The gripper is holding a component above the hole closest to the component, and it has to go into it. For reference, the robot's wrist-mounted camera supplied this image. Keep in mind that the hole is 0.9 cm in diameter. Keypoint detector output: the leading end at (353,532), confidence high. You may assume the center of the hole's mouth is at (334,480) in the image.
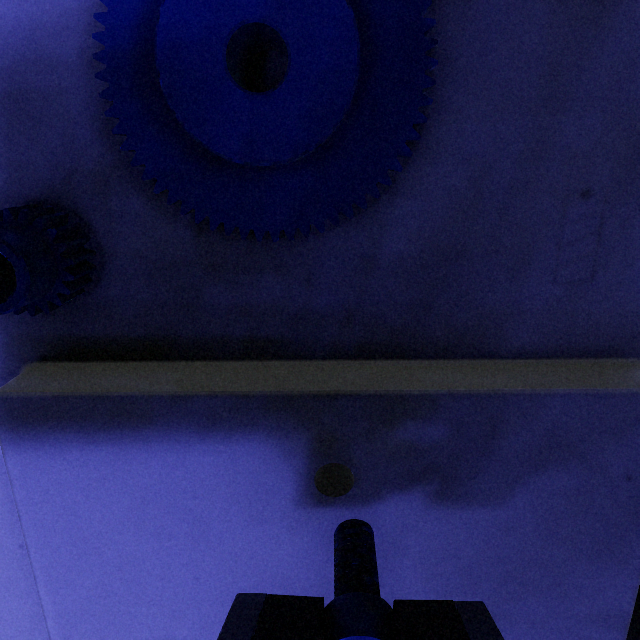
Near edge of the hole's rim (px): (333,463)
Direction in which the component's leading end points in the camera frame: [0.04, -0.31, 0.95]
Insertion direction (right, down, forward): [0.01, -0.31, 0.95]
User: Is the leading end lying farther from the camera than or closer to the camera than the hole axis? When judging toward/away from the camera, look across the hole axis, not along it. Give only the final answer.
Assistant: Farther
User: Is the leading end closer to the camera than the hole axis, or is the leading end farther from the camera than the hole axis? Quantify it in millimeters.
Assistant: Farther, 5 mm
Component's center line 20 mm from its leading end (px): (357,619)
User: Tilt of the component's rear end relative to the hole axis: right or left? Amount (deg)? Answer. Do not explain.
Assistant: Left, 1 deg
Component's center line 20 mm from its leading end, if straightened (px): (359,619)
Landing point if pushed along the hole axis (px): (351,496)
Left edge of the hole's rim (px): (314,481)
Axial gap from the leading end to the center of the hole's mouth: 11 mm
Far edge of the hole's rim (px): (335,497)
